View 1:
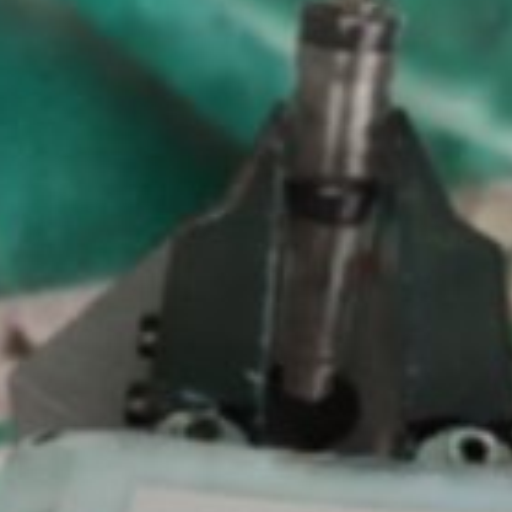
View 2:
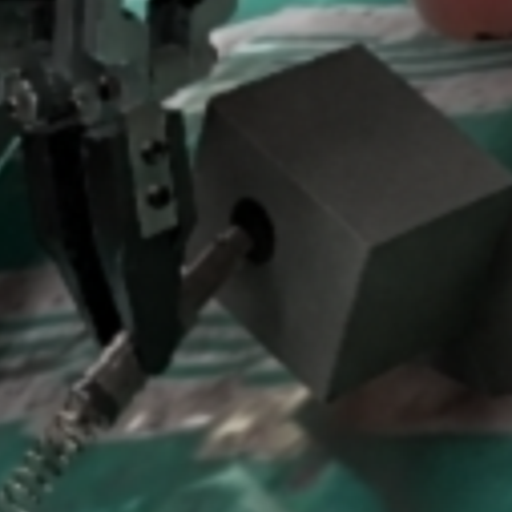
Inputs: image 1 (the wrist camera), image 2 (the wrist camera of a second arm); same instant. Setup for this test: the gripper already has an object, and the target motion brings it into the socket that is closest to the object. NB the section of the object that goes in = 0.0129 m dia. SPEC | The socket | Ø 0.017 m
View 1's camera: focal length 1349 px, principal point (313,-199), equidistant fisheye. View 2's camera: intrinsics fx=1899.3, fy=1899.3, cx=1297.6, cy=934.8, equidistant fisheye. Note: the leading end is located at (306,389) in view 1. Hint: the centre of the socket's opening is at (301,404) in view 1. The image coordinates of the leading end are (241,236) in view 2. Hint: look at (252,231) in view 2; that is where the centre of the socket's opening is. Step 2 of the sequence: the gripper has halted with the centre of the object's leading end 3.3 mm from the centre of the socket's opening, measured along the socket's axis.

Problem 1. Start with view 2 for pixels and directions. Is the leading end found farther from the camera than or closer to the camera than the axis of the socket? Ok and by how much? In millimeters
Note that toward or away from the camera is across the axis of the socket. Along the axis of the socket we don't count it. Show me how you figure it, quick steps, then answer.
View 2: leading end at (241,236), socket at (252,231)
View 1: leading end at (306,389), socket at (301,404)
Let g be the gap along the axis, d the offset away from view 2's camera, and s the offset downward in view 2
s ≈ 0.1 mm
In view 2 it looks 2.9 mm out along the axis: 0.82 g + 0.57 d = 2.9
In view 1 it looks 0.4 mm across the axis (right is positive): 0.91 d - 0.41 s = 0.4
Solving: g = 3.2 mm, d = 0.5 mm
Answer: Farther, 0.5 mm

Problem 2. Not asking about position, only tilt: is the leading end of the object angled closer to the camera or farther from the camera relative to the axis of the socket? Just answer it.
Closer

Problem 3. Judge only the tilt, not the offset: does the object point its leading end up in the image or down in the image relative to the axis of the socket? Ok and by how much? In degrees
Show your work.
Leading end at (241,236)
50 mm back along its center line: (104,391)
If it were straight, that would be at (74,316)
The difference has a component of 81.5 px down in the image
At about 4.38 px/mm, that's 81.5 / 4.38 = 18.6 mm
Its tail end leans asin(18.6 / 50) = 22° that way, so its leading end points up in the image
Answer: Up, 22°
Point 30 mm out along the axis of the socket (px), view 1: (322,259)
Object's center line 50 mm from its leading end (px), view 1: (346,52)
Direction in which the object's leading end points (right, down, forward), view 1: [-0.11, 0.99, 0.03]
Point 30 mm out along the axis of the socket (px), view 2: (155,276)
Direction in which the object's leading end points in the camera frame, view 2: [0.39, -0.82, 0.41]
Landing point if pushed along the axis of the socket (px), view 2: (252,232)
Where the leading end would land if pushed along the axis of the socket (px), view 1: (304,403)

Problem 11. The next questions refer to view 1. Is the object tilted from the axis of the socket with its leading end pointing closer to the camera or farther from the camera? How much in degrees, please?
Closer, 23°

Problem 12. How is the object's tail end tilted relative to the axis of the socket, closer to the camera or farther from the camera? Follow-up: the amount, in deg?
Farther, 23°
